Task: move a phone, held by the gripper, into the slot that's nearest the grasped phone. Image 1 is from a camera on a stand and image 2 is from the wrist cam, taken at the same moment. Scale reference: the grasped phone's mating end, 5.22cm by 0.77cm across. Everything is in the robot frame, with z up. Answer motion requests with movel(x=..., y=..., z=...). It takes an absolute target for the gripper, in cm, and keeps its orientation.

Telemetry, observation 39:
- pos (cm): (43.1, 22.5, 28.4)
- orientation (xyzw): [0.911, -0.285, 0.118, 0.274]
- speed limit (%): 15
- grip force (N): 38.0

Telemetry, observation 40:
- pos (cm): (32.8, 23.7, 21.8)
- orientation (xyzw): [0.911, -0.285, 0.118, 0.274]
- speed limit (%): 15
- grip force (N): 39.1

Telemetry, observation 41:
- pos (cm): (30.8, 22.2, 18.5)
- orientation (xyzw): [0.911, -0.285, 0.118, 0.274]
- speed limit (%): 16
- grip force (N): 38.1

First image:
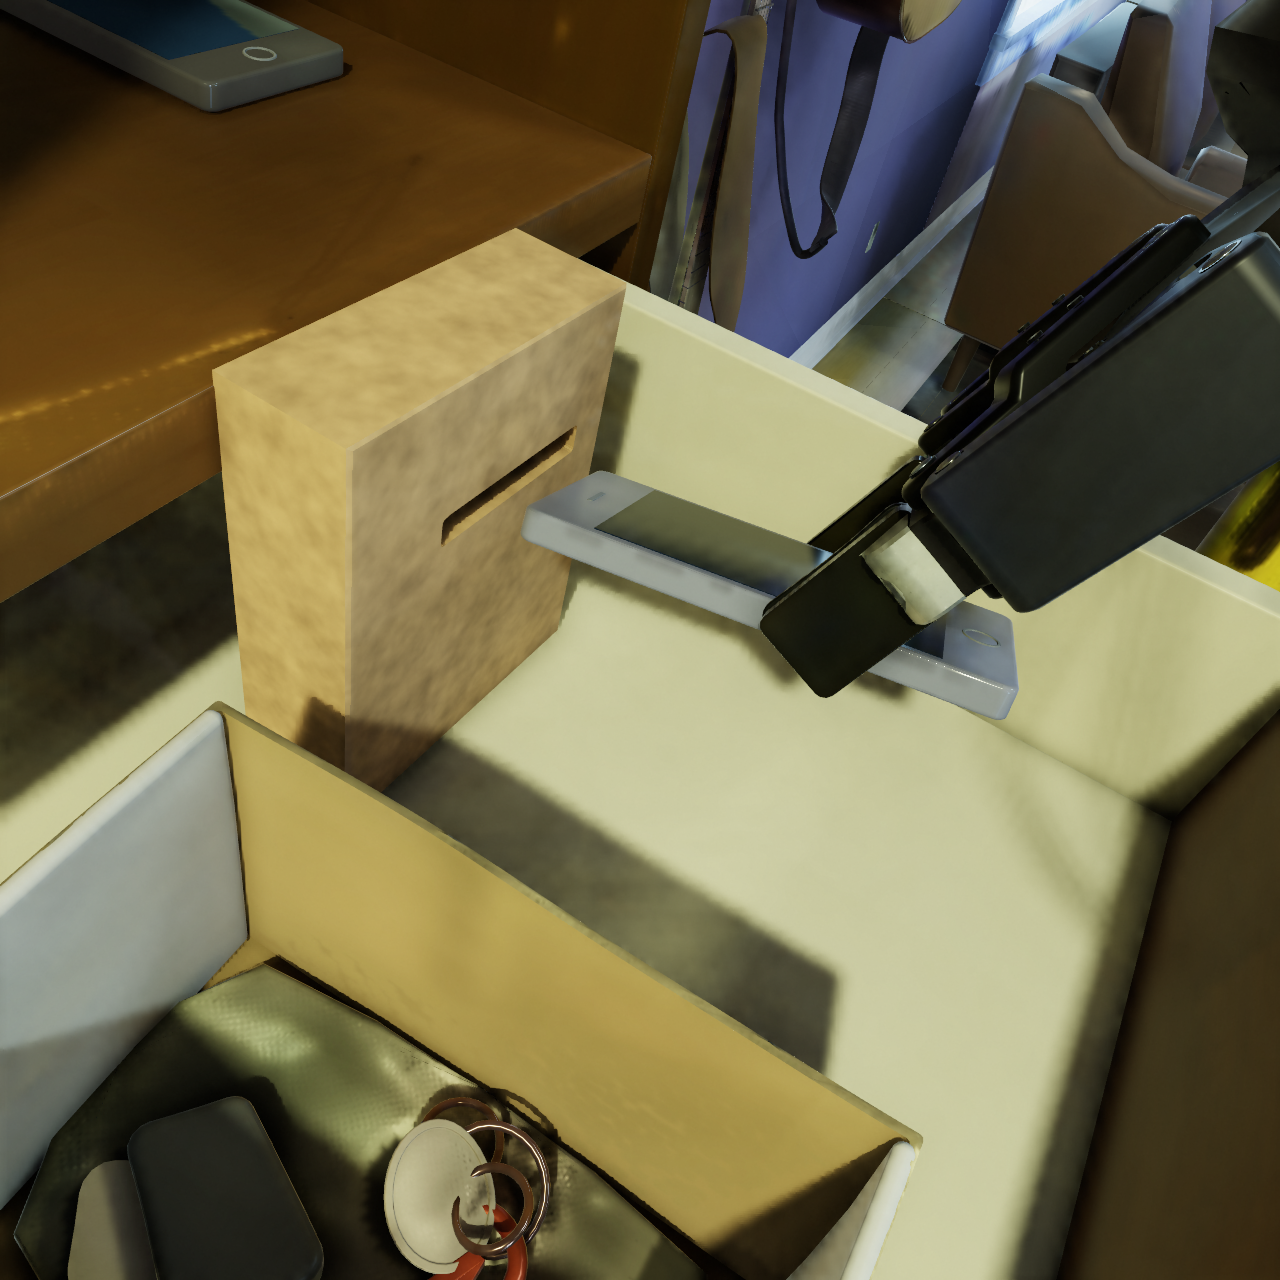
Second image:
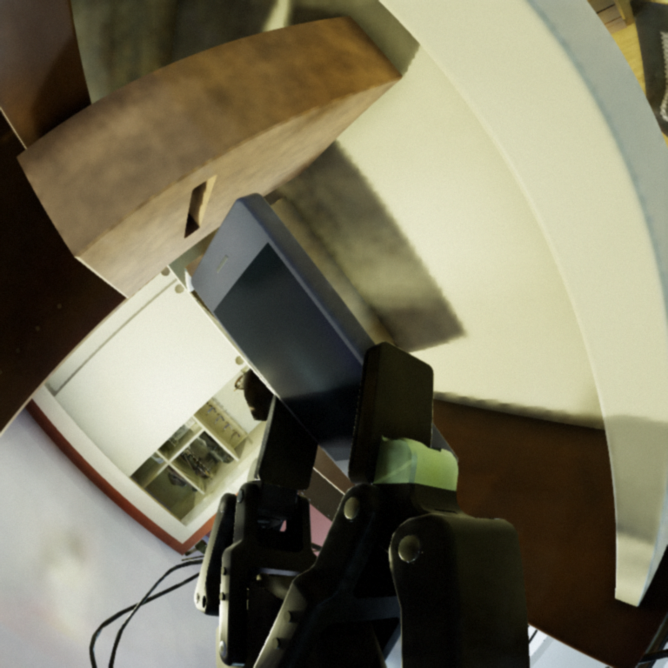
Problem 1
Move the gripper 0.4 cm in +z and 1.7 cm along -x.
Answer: movel(x=29.1, y=22.2, z=18.9)
